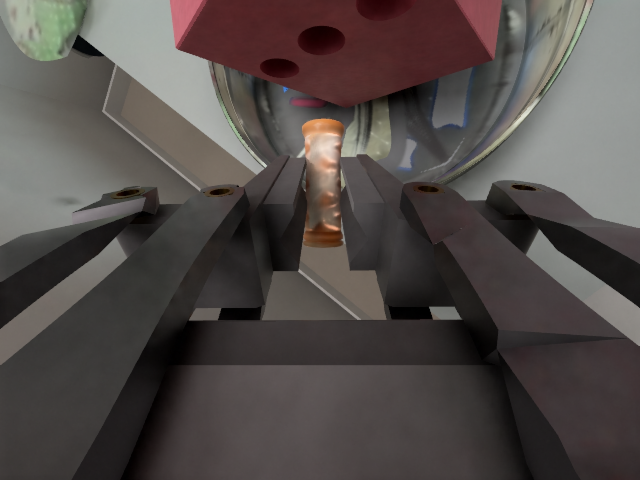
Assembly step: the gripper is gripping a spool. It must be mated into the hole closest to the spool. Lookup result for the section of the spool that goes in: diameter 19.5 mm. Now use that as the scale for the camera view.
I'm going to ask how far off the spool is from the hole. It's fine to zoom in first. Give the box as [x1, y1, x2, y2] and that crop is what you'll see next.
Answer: [180, 0, 500, 320]
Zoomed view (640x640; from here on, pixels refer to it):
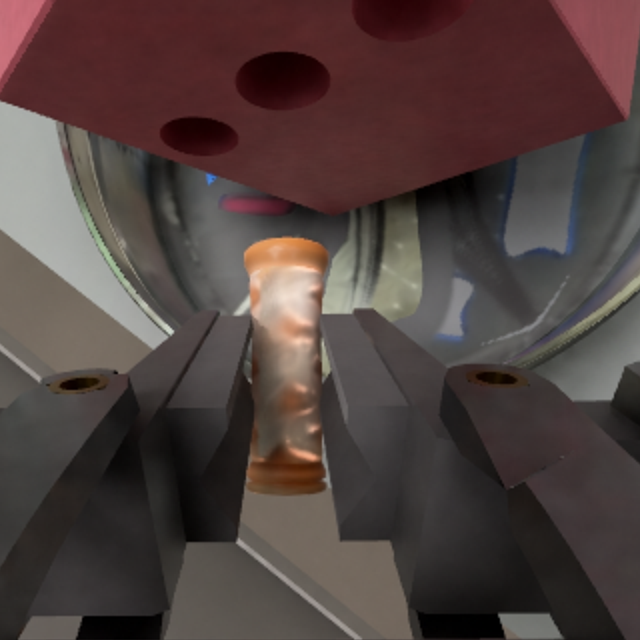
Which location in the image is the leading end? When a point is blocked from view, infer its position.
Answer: (286, 253)
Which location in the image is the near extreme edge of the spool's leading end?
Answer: (286, 236)
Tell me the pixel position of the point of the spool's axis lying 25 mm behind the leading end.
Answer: (286, 363)
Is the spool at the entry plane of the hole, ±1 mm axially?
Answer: No
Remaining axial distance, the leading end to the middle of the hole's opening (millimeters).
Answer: 33 mm
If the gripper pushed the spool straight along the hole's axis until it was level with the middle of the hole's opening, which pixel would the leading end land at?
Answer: (285, 88)
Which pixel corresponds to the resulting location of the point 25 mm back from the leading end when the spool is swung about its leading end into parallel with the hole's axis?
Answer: (286, 364)
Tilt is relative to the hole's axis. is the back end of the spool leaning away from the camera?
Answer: no
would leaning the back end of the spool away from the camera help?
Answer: yes
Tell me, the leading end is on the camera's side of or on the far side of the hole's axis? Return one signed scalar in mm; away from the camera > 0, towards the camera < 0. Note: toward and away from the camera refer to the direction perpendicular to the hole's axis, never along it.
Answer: 2
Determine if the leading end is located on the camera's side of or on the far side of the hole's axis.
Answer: Far side
